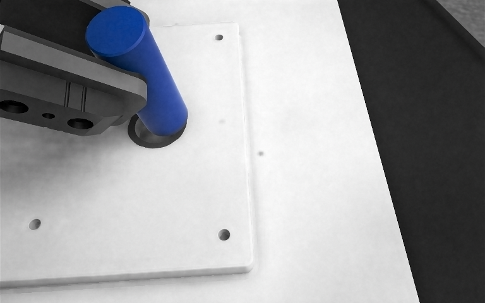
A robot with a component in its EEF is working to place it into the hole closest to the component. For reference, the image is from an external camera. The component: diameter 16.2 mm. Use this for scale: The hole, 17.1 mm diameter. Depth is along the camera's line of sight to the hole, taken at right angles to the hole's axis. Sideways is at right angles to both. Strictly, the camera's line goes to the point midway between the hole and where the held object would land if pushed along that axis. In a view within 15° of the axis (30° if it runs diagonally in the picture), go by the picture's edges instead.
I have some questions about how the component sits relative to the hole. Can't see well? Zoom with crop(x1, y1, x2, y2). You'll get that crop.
crop(20, 0, 270, 250)
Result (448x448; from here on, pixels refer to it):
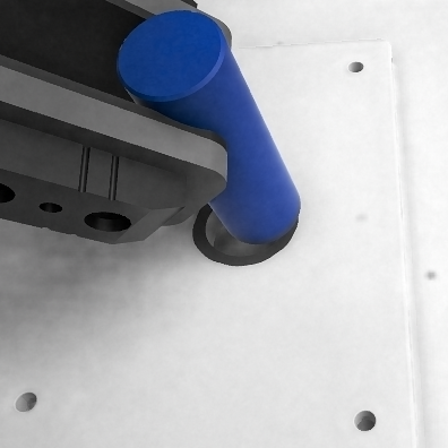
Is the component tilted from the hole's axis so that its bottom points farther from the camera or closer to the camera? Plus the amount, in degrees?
Farther, 9 degrees
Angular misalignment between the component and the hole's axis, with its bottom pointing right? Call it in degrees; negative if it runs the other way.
7
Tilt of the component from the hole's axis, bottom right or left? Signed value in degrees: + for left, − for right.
-7
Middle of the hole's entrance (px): [245, 222]
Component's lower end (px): [262, 209]
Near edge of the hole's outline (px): [256, 254]
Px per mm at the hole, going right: 4.9
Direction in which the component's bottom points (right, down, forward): [0.11, 0.38, 0.92]
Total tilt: 11 degrees
